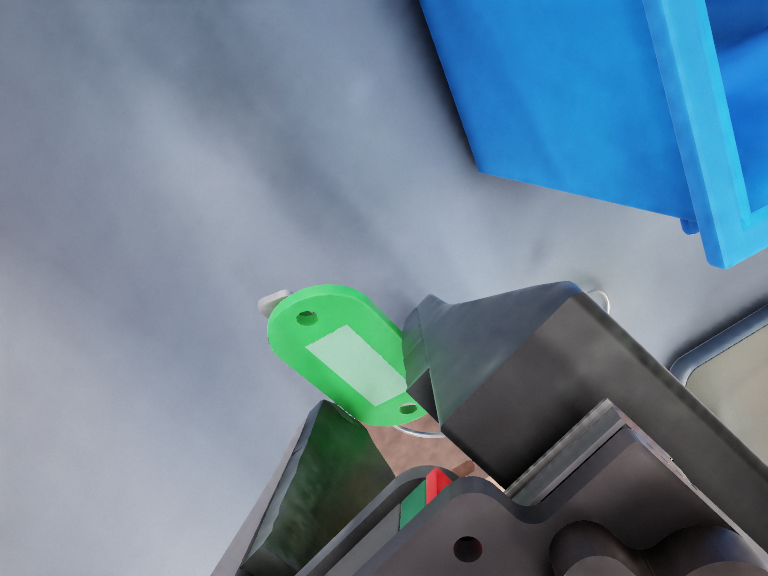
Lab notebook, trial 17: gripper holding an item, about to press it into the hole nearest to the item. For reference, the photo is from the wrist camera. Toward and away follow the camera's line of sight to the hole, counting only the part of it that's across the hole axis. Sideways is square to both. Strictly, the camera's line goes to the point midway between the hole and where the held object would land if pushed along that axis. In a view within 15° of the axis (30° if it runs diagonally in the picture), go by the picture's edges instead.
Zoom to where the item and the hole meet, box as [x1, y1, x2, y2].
[290, 210, 630, 550]
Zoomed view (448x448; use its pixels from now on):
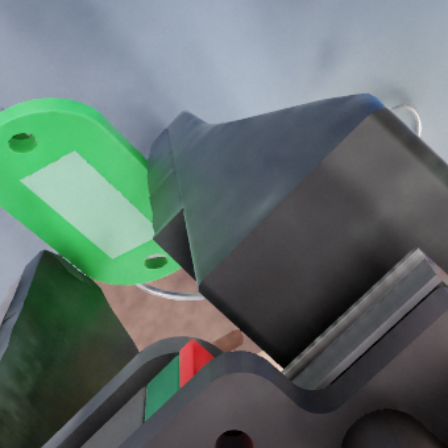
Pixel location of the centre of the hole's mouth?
[197, 361]
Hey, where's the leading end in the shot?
[202, 297]
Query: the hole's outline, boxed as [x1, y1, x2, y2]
[152, 329, 243, 391]
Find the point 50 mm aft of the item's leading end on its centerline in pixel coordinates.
[37, 160]
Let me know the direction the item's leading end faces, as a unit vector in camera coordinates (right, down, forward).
[0.54, 0.54, 0.65]
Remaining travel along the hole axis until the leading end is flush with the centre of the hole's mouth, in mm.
14 mm
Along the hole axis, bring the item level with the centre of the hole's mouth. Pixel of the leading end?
[237, 328]
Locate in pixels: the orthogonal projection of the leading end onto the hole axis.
[160, 331]
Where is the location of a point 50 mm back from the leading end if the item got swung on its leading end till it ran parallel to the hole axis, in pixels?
[44, 155]
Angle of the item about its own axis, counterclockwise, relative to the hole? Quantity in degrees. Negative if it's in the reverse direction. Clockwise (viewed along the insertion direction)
-24
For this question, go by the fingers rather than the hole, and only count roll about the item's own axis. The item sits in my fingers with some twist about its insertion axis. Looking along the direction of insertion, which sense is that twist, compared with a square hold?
Clockwise
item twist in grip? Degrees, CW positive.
+35°
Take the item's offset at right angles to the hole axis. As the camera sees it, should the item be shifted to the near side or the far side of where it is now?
the far side
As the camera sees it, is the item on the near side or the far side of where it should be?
the near side
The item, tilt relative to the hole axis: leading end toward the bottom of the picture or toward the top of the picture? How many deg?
Up, 1°
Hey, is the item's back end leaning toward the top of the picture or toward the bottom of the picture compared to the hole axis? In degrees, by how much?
Down, 1°
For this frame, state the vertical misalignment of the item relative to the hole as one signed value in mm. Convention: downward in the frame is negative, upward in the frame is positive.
+10 mm
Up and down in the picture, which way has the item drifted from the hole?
Up
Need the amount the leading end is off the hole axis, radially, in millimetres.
10 mm
